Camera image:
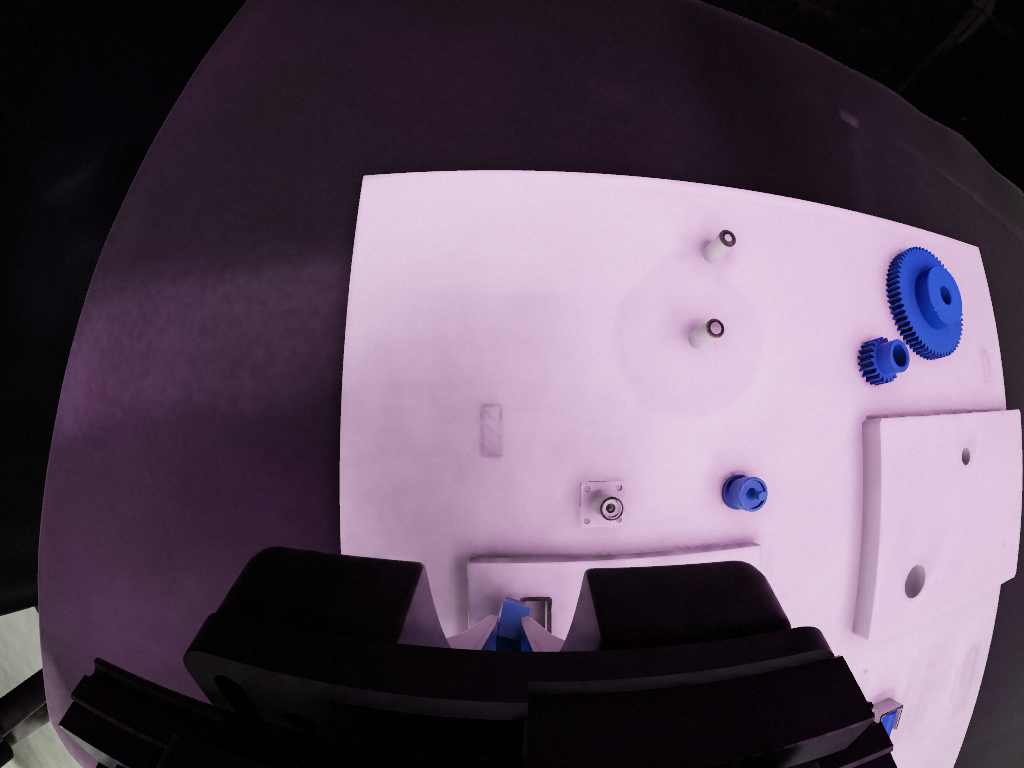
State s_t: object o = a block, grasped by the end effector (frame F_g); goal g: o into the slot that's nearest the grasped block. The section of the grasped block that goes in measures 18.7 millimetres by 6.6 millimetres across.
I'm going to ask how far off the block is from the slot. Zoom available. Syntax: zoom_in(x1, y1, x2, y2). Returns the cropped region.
zoom_in(420, 540, 570, 690)
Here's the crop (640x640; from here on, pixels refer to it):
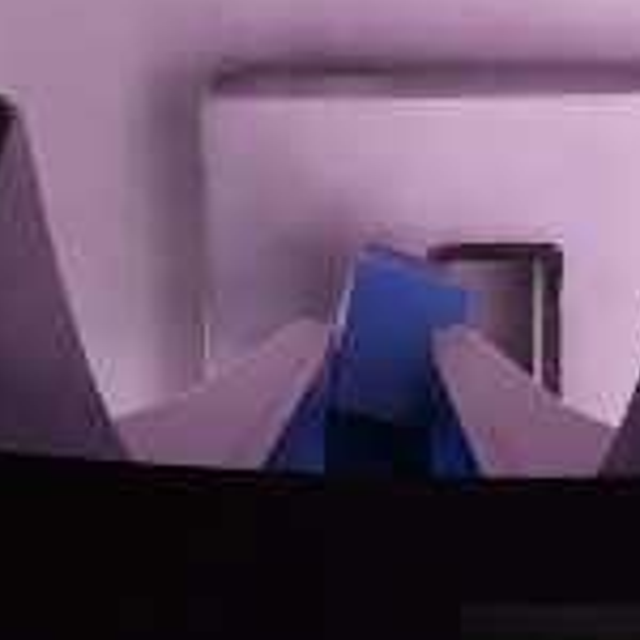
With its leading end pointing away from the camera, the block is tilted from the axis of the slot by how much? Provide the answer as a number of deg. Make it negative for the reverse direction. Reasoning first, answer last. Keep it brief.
Leading end at [376, 350]
20 mm back along its center line: [373, 442]
If it were straight, that would be at [379, 440]
The difference has a component of 1.3 px away from the camera
At about 11.76 px/mm, that's 1.3 / 11.76 = 0.1 mm
Its rear end leans asin(0.1 / 20) = 0° that way
Answer: 0
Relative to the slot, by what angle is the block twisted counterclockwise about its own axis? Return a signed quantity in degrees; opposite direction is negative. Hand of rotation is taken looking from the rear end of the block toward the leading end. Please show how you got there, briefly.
Across its leading end, its midline runs from [338, 340] to [413, 360]
Matched to the slot, that would run from [337, 350] to [415, 350]
So it's rolled about 16° clockwise
Answer: -16
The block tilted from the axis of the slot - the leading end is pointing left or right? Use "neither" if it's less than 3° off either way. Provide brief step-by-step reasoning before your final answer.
Leading end at [376, 350]
20 mm back along its center line: [373, 442]
If it were straight, that would be at [379, 440]
The difference has a component of 6.3 px left
At about 13.43 px/mm, that's 6.3 / 13.43 = 0.5 mm
Its rear end leans asin(0.5 / 20) = 1° that way, so its leading end points right
Answer: neither
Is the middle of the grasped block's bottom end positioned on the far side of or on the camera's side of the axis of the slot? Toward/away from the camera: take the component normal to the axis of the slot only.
camera's side
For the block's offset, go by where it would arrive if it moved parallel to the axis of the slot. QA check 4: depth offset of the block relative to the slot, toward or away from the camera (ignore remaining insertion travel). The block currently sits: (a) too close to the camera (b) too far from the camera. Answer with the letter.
a
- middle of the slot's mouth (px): [493, 368]
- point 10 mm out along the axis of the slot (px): [502, 411]
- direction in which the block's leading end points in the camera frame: [0.00, 0.14, 0.99]
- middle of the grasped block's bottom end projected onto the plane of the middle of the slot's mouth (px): [375, 335]
